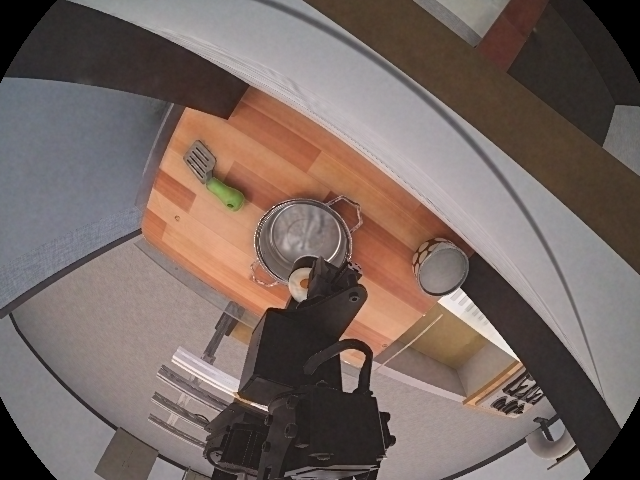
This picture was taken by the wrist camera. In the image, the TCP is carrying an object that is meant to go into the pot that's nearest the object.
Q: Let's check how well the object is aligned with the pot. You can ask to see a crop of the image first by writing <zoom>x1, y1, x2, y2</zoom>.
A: <zoom>260, 190, 450, 380</zoom>
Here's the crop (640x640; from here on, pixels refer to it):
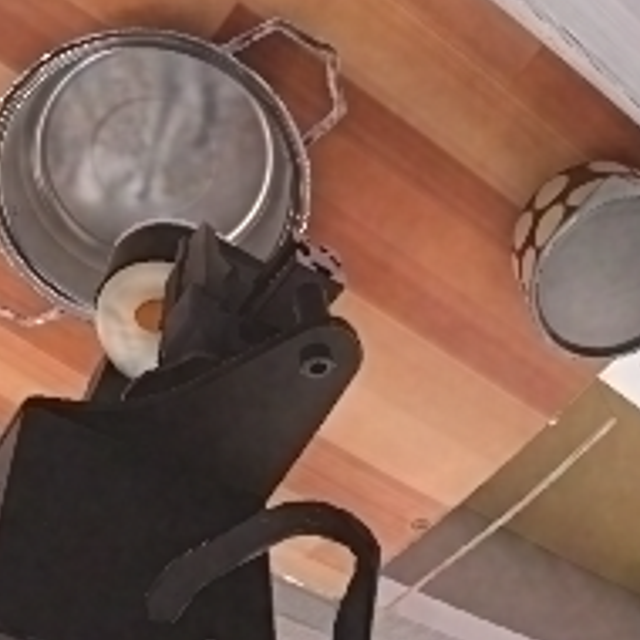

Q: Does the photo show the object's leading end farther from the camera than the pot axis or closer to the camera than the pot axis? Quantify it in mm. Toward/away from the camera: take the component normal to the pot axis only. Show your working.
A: Leading end at (182, 278), pot at (141, 194)
Gap along the axis ≈ 37.6 mm
Pushed straight in, it lands at (193, 214)
Its miss has a component of 6.9 px farther from the camera
Scale that way ≈ 3.08 px/mm
Offset = 6.9 / 3.08 = 2.2 mm
So: 2.2 mm farther

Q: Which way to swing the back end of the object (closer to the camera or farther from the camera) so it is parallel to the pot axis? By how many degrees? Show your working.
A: If it were straight, the object would be seen about 30° from end-on
It's seen about 31° from end-on
Its back end leans 31 - 30 = 1° farther from the camera, so its leading end points closer to the camera
So: 1° closer

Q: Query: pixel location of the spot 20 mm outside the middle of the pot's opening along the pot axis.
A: (131, 224)

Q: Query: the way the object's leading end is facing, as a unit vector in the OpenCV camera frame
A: [0.07, -0.39, 0.92]
